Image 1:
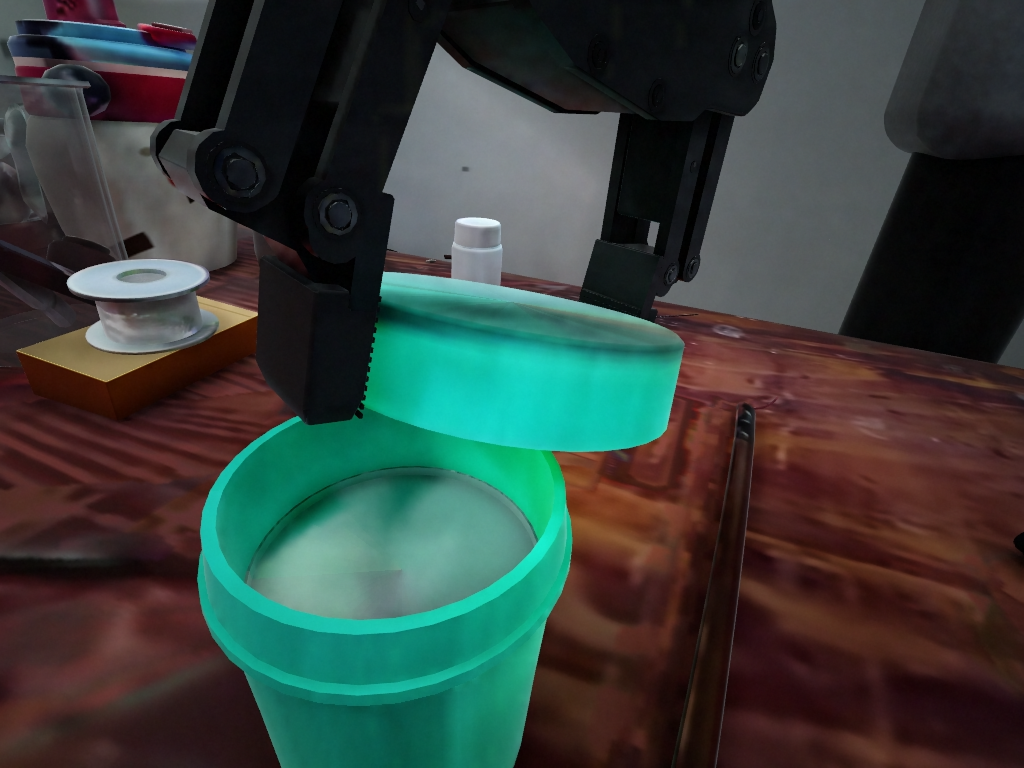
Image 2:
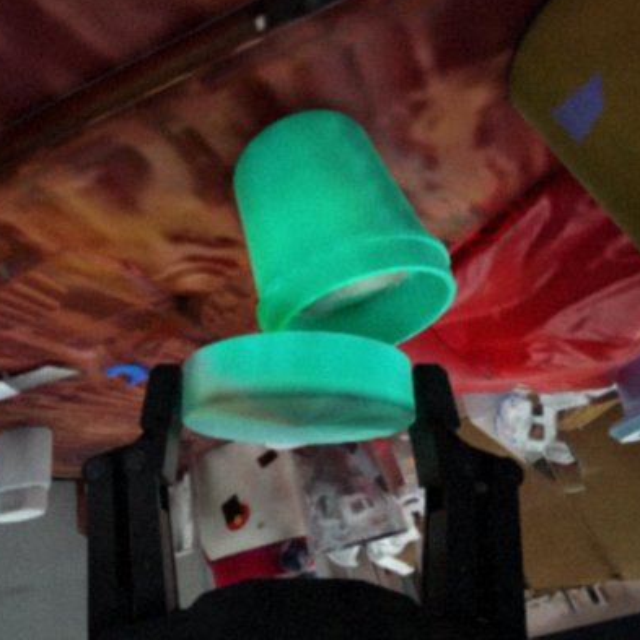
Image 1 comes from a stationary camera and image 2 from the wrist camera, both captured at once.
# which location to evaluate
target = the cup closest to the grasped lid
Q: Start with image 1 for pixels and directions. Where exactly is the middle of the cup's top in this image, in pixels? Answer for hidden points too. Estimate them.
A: (396, 477)
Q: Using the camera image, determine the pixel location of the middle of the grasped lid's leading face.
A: (498, 379)
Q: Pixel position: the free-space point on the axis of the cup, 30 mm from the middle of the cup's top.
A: (386, 315)
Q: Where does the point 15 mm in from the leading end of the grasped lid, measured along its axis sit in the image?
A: (511, 304)
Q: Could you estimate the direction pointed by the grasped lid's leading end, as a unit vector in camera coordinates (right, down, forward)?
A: [-0.18, 0.95, 0.27]
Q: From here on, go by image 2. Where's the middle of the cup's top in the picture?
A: (363, 323)
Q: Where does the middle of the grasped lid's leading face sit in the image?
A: (295, 373)
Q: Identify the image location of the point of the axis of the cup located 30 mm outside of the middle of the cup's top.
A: (400, 415)
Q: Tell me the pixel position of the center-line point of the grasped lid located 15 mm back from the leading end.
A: (296, 425)
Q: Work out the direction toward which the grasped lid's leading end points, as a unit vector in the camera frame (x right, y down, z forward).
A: [0.01, -0.88, 0.47]
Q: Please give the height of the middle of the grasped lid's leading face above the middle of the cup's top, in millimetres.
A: 11 mm
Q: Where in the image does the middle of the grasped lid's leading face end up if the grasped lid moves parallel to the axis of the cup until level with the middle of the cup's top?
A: (286, 342)
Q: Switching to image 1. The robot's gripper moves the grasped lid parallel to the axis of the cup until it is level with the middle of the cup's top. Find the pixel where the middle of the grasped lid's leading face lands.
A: (495, 424)
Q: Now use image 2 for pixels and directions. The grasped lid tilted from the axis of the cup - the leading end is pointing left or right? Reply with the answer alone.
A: Right
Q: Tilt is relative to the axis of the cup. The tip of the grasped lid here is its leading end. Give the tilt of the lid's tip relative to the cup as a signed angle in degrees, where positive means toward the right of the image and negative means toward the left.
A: +14°
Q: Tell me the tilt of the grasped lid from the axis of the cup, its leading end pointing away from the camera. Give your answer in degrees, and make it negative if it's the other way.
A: -1
